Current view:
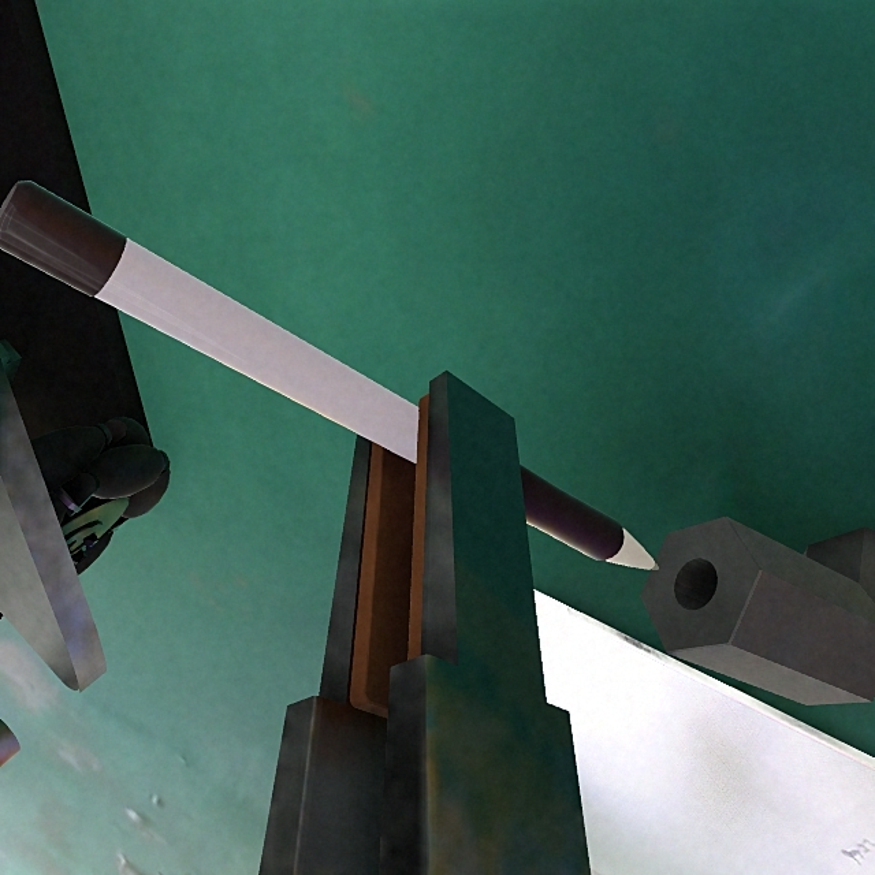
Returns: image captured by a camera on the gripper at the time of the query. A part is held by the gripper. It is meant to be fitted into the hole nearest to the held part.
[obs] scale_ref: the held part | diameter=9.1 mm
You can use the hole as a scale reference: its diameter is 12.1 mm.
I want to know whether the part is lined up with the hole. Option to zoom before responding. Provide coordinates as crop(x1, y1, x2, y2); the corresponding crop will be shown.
crop(530, 460, 780, 710)
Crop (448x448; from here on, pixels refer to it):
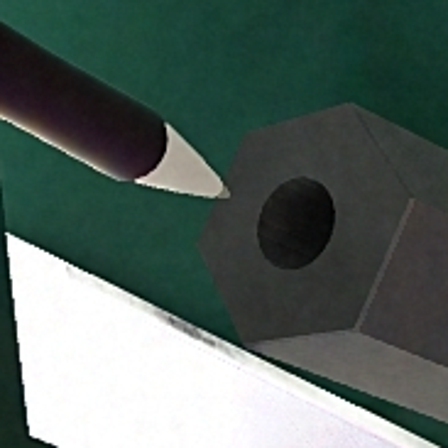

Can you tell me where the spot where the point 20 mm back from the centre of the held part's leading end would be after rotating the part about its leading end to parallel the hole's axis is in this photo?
(107, 142)

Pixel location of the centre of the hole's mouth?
(295, 223)

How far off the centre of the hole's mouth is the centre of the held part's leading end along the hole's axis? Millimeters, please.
12.3 mm

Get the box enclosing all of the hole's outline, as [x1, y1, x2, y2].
[257, 177, 334, 269]

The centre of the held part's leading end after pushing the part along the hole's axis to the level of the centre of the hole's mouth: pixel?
(295, 224)

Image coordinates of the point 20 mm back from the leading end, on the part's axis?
(136, 145)

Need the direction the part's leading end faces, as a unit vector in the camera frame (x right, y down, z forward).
[0.70, 0.39, 0.60]

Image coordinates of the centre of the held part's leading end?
(227, 195)

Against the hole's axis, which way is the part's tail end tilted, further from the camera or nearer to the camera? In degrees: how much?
12° nearer

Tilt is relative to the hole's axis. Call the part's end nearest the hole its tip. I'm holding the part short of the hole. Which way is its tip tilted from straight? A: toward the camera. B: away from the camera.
B

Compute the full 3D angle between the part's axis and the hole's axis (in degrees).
13
